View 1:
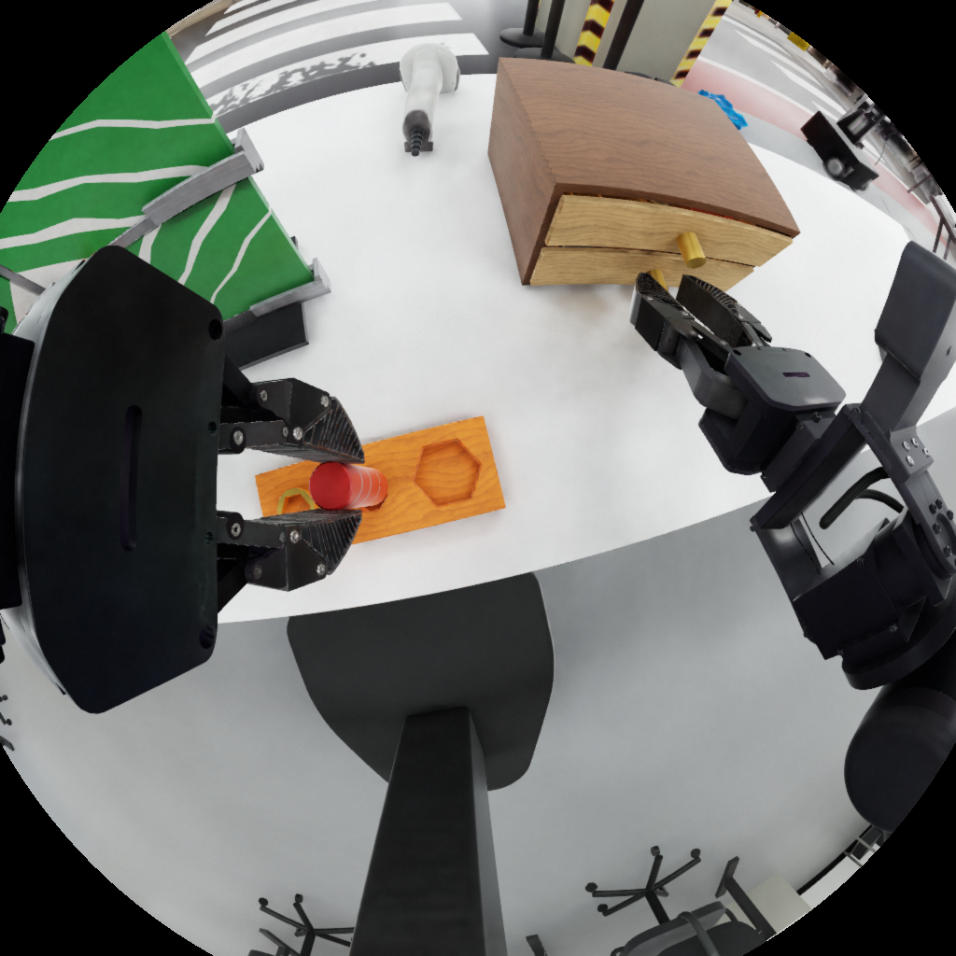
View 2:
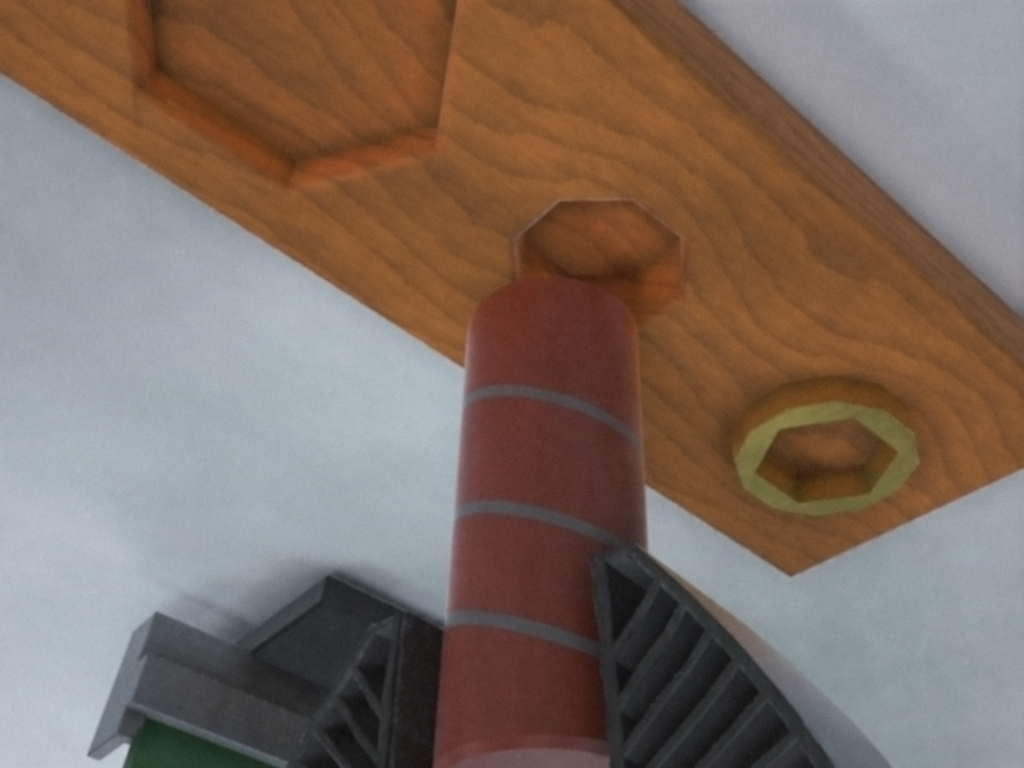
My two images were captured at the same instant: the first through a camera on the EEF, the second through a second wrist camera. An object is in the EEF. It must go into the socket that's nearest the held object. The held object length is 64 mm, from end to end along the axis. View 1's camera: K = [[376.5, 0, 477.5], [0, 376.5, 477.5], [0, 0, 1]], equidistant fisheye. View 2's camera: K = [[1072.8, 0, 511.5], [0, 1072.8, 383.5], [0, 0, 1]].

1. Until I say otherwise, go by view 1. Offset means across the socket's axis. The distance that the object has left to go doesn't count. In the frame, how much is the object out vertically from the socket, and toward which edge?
3.5 mm, toward the top edge
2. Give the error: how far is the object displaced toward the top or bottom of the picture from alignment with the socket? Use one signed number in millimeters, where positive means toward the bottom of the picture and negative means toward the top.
-3.5 mm
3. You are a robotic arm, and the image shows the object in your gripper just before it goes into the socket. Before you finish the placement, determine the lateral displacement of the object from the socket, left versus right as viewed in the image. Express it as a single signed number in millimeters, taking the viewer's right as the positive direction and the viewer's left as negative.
+5.7 mm
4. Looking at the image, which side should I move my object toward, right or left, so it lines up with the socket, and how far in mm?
Left, 5.7 mm
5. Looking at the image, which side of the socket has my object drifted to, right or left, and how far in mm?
Right, 5.7 mm
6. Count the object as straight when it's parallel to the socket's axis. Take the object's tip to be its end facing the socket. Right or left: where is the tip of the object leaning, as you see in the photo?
right
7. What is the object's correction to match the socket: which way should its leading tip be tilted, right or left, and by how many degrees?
Left, 5 degrees
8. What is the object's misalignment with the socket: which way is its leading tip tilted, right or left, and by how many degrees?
Right, 5 degrees
